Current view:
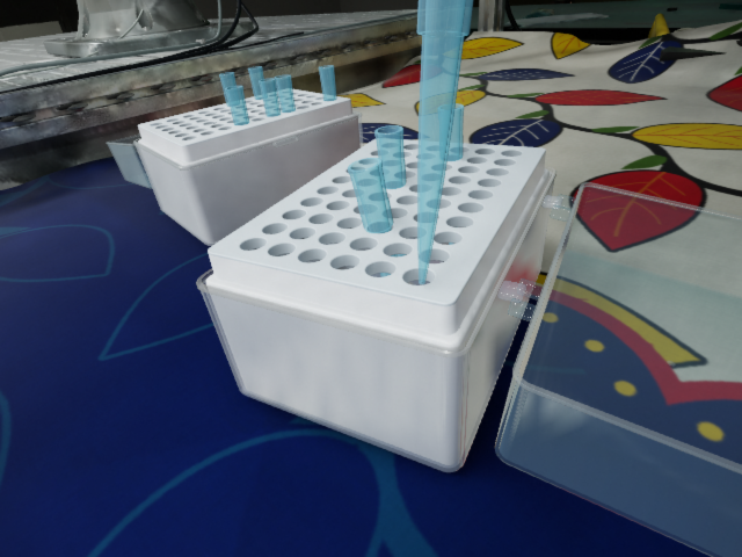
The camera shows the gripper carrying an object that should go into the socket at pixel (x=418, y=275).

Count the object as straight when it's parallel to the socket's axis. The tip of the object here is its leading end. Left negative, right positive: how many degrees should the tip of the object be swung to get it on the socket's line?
6°
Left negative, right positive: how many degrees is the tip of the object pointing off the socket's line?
-6°
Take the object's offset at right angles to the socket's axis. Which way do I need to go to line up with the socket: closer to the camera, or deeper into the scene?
Deeper into the scene.
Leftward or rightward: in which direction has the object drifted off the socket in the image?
Rightward
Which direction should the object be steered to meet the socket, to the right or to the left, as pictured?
It should be steered to the left.
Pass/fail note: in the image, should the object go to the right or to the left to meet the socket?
To the left
